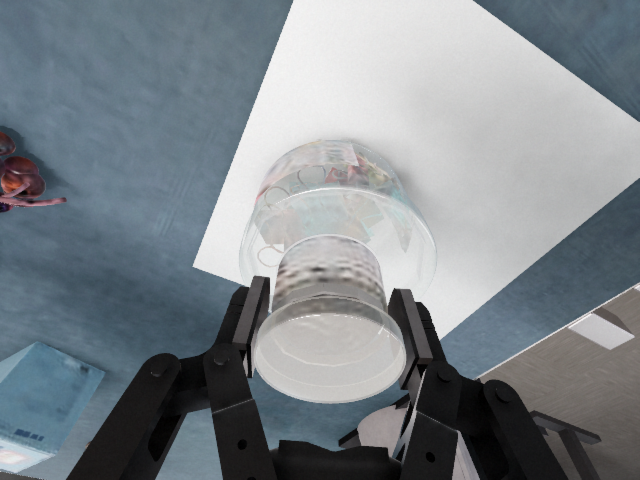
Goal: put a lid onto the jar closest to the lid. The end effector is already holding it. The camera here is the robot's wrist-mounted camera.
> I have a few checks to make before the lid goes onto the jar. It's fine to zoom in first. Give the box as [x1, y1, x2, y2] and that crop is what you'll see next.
[200, 240, 420, 460]
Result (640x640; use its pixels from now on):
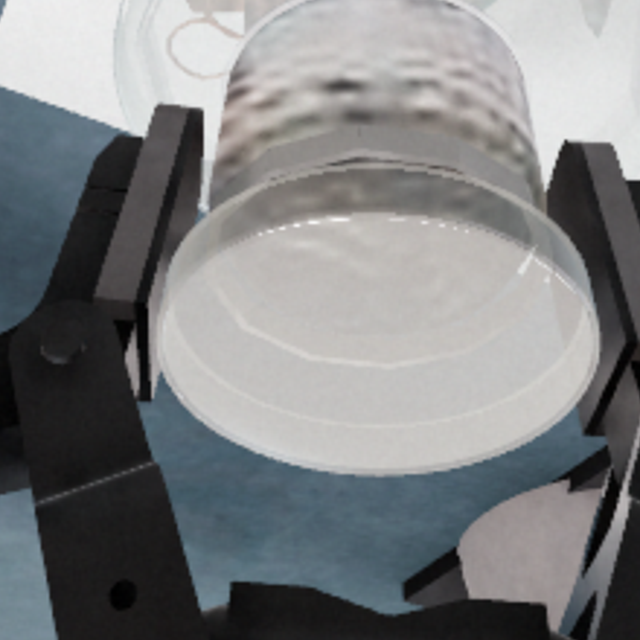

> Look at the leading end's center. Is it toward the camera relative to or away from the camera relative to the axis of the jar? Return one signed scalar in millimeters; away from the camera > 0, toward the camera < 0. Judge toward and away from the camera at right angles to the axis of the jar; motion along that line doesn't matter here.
-4.3

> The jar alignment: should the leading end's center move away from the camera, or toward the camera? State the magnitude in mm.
4.3 mm away

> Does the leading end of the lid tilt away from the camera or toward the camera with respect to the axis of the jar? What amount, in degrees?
1 degree away

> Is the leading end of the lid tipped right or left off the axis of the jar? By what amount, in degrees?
0 degrees
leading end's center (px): (376, 312)
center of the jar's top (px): (376, 270)
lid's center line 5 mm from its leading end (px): (376, 344)
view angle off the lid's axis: 54 degrees
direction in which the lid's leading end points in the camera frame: [0.02, -0.59, 0.81]

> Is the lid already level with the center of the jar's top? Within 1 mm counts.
no
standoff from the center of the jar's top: 10.2 mm
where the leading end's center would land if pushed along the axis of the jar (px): (376, 252)
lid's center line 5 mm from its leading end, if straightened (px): (376, 344)
